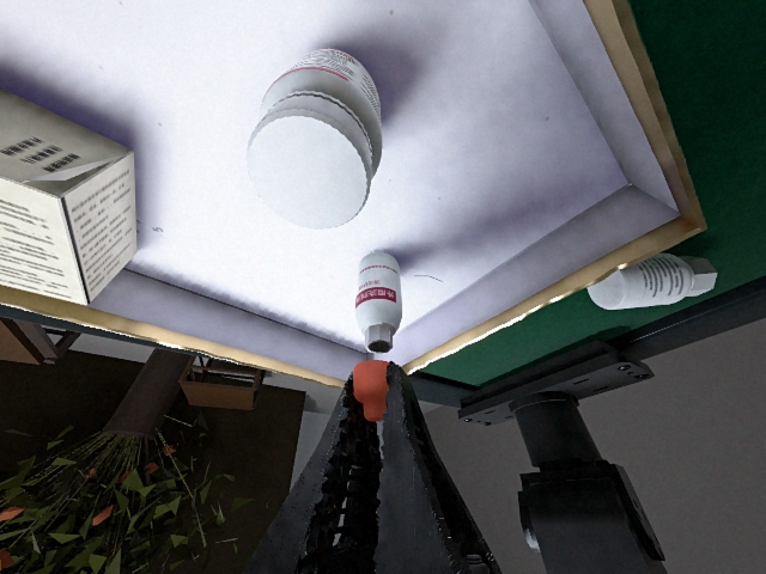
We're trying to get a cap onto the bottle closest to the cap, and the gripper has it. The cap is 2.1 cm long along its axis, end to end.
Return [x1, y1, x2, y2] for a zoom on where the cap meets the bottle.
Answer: [320, 310, 480, 470]
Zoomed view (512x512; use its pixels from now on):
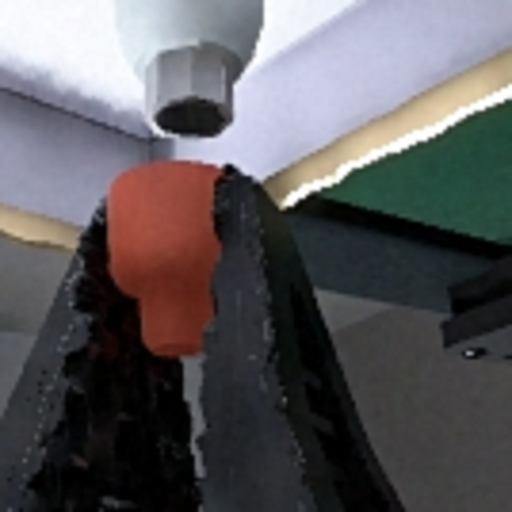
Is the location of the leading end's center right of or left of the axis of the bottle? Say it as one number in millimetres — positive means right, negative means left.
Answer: -2.2
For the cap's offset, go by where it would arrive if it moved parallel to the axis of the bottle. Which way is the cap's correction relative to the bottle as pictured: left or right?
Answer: Right
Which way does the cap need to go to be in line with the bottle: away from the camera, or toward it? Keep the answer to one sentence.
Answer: It needs to go away from the camera.
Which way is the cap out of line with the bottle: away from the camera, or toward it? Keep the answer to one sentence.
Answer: It is out of line toward the camera.
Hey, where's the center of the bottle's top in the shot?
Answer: [189, 120]
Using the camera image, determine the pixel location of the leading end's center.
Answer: [175, 189]
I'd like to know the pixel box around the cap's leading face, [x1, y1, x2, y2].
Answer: [108, 159, 241, 215]
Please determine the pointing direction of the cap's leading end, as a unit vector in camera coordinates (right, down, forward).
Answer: [-0.04, -0.76, 0.65]
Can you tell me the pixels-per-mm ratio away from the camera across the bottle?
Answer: 3.1
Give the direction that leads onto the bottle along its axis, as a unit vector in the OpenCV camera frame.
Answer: [-0.03, -0.74, 0.67]
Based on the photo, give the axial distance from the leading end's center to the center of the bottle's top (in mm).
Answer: 13.4 mm
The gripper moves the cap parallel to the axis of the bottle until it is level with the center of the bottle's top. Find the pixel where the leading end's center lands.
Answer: [174, 105]
